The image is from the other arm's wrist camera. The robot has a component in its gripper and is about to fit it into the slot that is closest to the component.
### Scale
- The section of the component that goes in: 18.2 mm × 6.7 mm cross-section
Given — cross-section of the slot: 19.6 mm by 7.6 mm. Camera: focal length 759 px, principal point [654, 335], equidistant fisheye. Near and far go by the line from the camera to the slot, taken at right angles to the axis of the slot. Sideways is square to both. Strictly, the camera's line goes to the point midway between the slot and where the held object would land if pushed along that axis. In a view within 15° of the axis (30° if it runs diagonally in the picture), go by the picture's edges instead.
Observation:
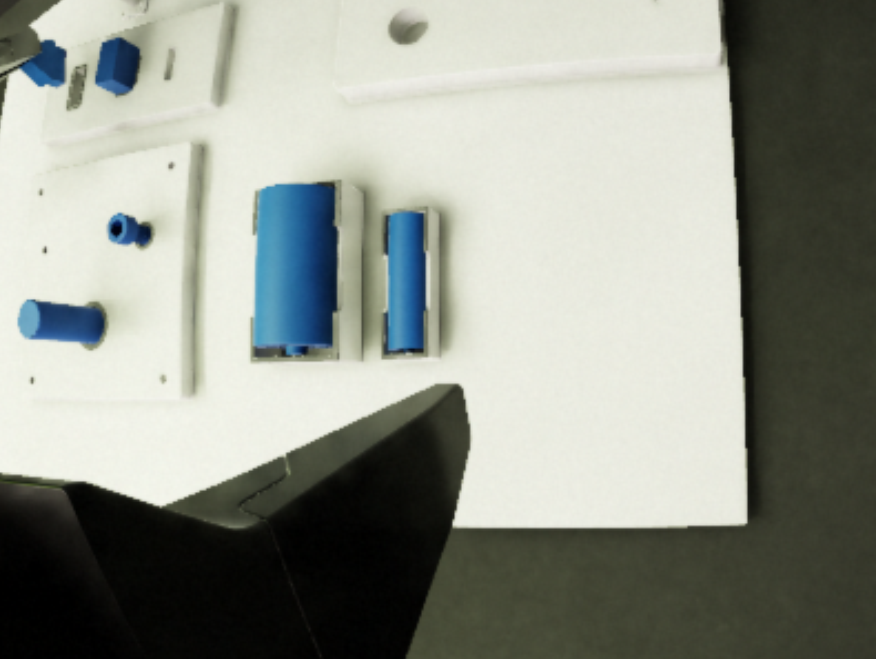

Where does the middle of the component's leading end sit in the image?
[61, 68]
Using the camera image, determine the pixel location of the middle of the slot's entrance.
[76, 87]
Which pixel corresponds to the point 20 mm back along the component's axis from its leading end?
[33, 58]
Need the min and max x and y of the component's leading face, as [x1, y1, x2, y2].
[56, 49, 66, 88]
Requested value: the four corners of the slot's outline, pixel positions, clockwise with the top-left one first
[74, 70], [84, 67], [78, 104], [68, 107]
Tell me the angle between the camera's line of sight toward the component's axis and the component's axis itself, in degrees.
52°
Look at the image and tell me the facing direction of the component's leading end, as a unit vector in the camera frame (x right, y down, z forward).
[0.07, -0.02, 1.00]
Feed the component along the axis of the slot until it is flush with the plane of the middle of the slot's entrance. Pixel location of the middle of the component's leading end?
[80, 78]
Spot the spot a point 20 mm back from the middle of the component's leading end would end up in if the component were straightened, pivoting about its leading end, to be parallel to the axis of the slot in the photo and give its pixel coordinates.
[34, 55]
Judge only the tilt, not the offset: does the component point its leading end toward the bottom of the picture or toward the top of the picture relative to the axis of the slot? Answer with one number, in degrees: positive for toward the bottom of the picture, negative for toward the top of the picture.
-4
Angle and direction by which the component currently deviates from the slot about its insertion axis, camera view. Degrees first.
10° counterclockwise
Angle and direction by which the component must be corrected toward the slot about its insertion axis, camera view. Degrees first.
10° clockwise
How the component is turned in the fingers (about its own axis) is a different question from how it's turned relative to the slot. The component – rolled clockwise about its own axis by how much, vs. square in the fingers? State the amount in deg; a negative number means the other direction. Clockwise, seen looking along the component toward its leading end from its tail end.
7
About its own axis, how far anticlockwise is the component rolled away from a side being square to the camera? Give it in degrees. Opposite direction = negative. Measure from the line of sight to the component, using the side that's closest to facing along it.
34
